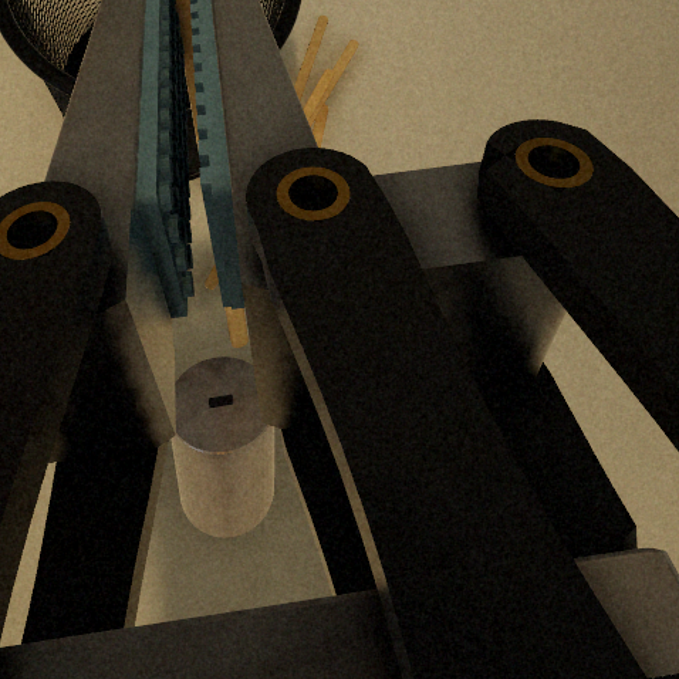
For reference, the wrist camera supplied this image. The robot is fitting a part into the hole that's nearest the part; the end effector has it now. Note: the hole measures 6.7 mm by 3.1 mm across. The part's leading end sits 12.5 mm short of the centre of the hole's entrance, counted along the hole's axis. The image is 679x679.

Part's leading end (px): (240, 345)
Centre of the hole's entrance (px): (221, 401)
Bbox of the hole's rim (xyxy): [208, 394, 234, 408]
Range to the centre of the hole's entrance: 18.2 cm
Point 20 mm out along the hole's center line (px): (217, 353)
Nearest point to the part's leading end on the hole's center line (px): (218, 372)
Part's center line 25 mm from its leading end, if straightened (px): (237, 280)
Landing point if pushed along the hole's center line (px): (241, 374)
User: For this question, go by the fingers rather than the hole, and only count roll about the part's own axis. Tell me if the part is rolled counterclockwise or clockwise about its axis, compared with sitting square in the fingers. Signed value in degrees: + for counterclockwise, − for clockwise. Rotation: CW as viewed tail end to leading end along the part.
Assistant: +10
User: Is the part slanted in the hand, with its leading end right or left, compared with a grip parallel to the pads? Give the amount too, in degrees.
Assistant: 0 degrees
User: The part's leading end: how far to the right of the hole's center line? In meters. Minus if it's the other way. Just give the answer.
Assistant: +0.0061
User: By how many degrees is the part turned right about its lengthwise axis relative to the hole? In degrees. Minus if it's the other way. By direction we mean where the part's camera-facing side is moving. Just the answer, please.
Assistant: +6
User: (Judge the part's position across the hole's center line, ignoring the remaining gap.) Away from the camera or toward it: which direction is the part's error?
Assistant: Away from the camera.
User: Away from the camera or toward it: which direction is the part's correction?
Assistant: Toward the camera.
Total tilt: 4 degrees
